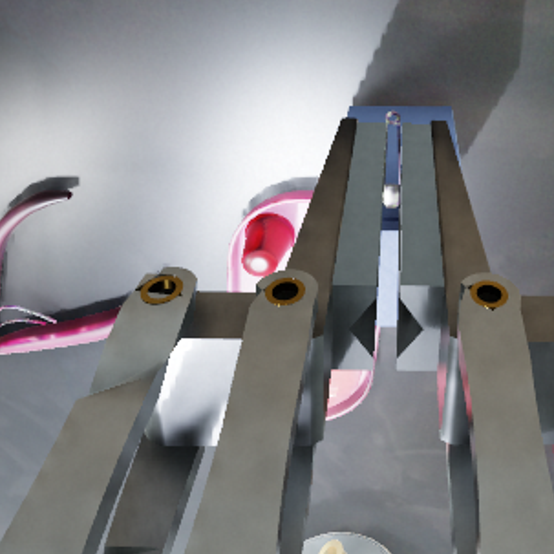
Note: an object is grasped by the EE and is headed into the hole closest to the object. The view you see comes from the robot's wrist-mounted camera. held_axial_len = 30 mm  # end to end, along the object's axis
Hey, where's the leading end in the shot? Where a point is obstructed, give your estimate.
[391, 208]
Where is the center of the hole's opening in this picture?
[392, 219]
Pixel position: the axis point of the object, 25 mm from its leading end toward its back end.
[392, 126]
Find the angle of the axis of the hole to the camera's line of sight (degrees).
53°
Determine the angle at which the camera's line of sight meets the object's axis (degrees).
56°
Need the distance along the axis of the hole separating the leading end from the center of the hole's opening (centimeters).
0.25 cm
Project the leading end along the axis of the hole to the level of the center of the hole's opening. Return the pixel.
[391, 215]
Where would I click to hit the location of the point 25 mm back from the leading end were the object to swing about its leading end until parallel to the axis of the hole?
[392, 128]
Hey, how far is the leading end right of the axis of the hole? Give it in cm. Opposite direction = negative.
-0.03
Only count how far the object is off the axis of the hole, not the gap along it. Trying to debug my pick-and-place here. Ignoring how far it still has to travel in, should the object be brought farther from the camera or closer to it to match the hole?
Closer
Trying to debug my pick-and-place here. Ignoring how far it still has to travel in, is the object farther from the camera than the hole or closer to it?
Farther
